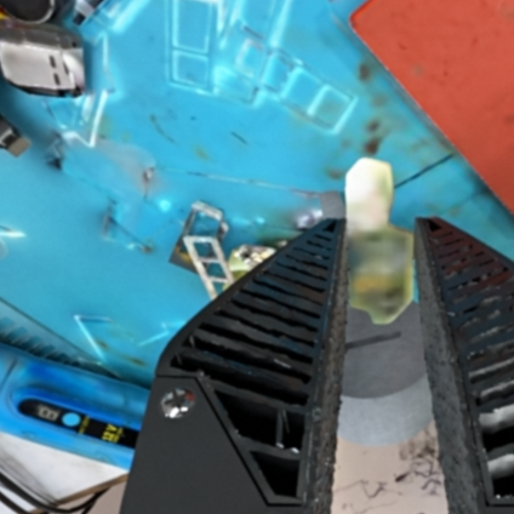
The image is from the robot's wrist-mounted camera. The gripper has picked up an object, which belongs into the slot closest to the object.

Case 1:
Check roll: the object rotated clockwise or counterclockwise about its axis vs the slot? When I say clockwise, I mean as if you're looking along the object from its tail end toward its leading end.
Clockwise
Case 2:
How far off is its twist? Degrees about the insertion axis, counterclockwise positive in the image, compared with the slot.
-8
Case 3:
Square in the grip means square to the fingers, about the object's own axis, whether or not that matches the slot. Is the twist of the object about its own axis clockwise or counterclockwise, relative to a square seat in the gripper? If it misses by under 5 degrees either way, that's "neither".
neither
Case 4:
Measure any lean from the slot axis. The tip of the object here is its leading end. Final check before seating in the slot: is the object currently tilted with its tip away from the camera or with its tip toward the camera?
It is tilted with its tip 6° toward the camera.
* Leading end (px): (385,323)
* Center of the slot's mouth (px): (370,340)
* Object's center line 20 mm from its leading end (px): (374,258)
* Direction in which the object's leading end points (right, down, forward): [0.15, 0.80, 0.58]
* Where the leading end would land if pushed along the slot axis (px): (387,338)
